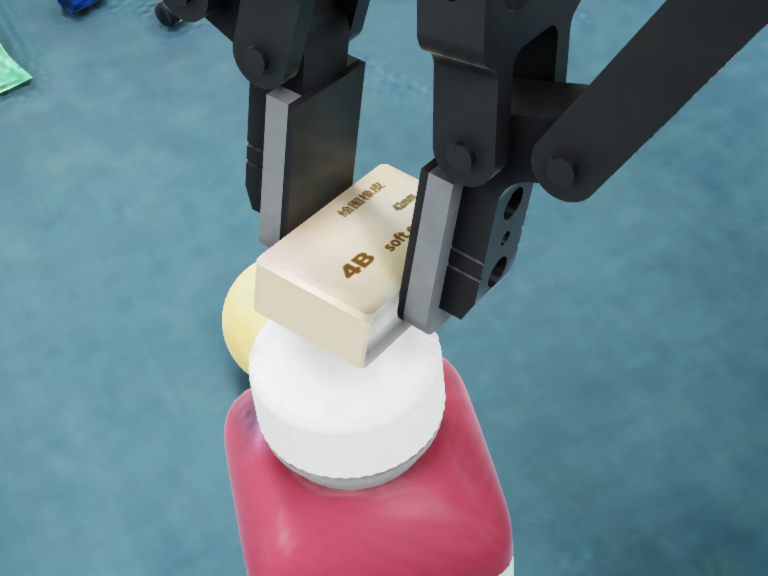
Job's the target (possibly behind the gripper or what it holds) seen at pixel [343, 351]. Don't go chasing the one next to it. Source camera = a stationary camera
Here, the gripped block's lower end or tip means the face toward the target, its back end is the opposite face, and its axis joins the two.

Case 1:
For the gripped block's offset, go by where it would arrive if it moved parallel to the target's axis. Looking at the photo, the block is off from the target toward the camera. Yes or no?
No
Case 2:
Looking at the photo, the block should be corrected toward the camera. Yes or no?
Yes
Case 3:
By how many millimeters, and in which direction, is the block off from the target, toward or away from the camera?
7.5 mm away from the camera
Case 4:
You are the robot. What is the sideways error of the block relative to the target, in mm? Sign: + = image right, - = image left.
+7.1 mm
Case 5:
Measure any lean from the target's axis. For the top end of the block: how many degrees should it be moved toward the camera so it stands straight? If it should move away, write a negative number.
+4°
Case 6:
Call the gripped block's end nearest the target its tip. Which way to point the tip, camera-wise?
Away from the camera.
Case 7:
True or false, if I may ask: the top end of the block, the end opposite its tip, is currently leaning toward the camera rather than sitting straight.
False
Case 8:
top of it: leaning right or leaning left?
right
